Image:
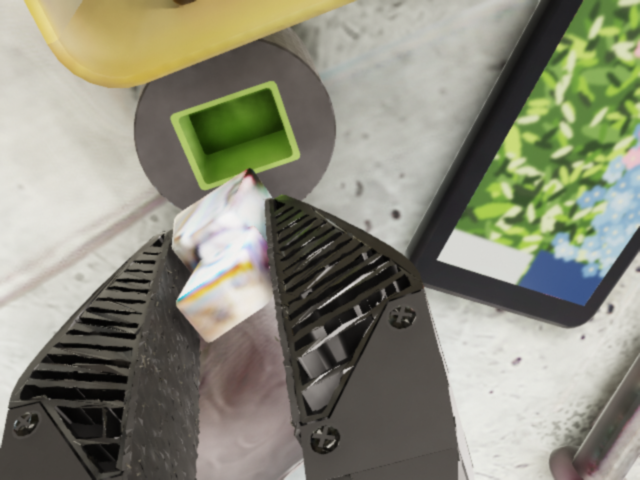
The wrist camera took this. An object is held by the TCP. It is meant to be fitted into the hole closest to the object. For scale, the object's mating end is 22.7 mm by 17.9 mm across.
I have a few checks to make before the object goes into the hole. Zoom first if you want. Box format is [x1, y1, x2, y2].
[40, 10, 420, 390]
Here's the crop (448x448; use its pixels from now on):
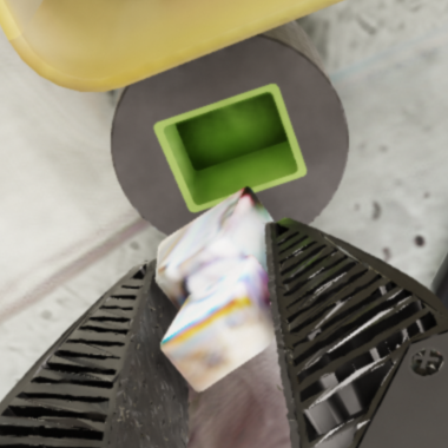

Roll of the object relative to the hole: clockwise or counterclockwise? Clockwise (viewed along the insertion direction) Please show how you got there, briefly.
Across its leading end, its midline runs from x=183, y=275 to x=272, y=217
Matched to the hole, that would run from x=176, y=264 to x=277, y=228
So it's rolled about 14° counterclockwise
Answer: Counterclockwise

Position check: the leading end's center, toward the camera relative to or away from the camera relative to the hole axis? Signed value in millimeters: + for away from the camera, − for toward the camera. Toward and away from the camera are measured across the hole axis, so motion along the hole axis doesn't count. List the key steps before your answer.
Leading end at x=227, y=246, hole at x=232, y=150
Gap along the axis ≈ 22.0 mm
Pushed straight in, it lands at x=223, y=201
Its miss has a component of 49.9 px away from the camera
Scale that way ≈ 4.09 px/mm
Offset = 49.9 / 4.09 = 12.2 mm
Answer: +12.2

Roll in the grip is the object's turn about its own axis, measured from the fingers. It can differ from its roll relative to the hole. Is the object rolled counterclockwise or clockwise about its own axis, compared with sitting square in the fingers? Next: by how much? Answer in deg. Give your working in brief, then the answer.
Across its leading end, its midline runs from x=183, y=275 to x=272, y=217
Square in the fingers, that would run from x=176, y=264 to x=277, y=228
So it's rolled about 14° counterclockwise
Answer: Counterclockwise, 14 degrees

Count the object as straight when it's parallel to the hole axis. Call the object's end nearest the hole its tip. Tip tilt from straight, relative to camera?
7° away from the camera.

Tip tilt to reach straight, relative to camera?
7° toward the camera.

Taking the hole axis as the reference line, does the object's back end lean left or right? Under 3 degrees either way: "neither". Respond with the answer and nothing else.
neither
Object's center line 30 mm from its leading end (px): x=236, y=307
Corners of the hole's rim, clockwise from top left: x=161, y=127, x=271, y=90, x=299, y=171, x=195, y=206
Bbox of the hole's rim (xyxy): [161, 90, 299, 206]
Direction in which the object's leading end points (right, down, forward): [-0.16, -0.38, 0.91]
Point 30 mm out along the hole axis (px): x=239, y=209
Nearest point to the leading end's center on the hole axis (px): x=237, y=191
